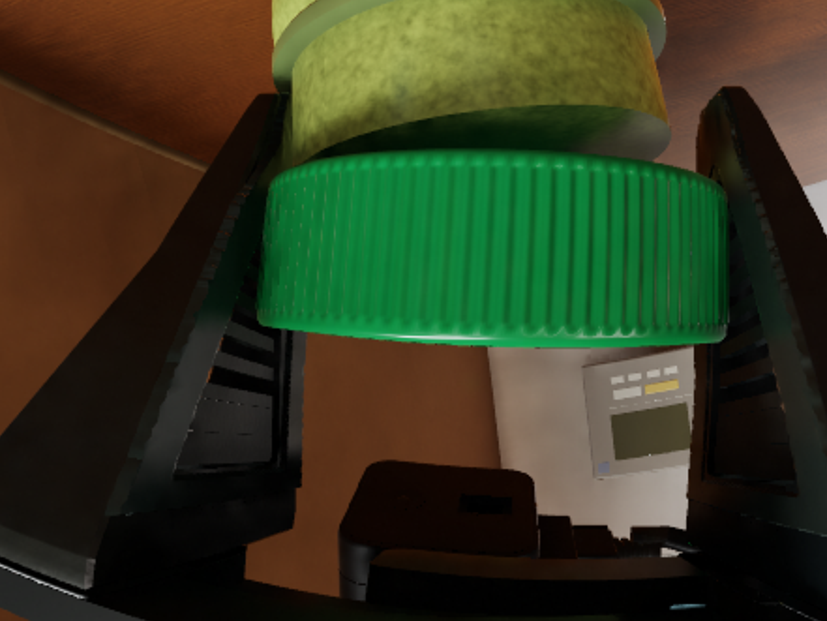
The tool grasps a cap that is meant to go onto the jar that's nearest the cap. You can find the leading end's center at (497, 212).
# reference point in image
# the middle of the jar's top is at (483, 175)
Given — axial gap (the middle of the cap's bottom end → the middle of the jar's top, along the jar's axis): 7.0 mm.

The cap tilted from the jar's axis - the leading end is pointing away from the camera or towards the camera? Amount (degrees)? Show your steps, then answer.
If it were straight, the cap would be seen about 78° from end-on
It's seen about 79° from end-on
Its tail end leans 79 - 78 = 1° away from the camera, so its leading end points towards the camera
Final answer: Towards, 1 degree
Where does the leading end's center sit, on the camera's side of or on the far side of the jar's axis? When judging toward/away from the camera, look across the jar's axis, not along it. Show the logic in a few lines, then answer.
Leading end at (497, 212), jar at (483, 175)
Gap along the axis ≈ 7.0 mm
Pushed straight on, it lands at (491, 167)
Its miss has a component of 7.0 px towards the camera
Scale that way ≈ 1.67 px/mm
Offset = 7.0 / 1.67 = 4.2 mm
Final answer: Camera's side
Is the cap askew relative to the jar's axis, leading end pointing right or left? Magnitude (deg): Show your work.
Leading end at (497, 212)
20 mm back along its center line: (490, 345)
If it were straight, that would be at (512, 344)
The difference has a component of 22.0 px left
At about 7.08 px/mm, that's 22.0 / 7.08 = 3.1 mm
Its tail end leans asin(3.1 / 20) = 9° that way, so its leading end points right
Final answer: Right, 9 degrees
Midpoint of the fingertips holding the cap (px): (498, 104)
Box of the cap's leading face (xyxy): [269, 148, 725, 245]
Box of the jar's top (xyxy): [291, 104, 673, 218]
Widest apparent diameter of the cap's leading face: 456 px
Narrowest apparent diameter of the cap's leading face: 97 px
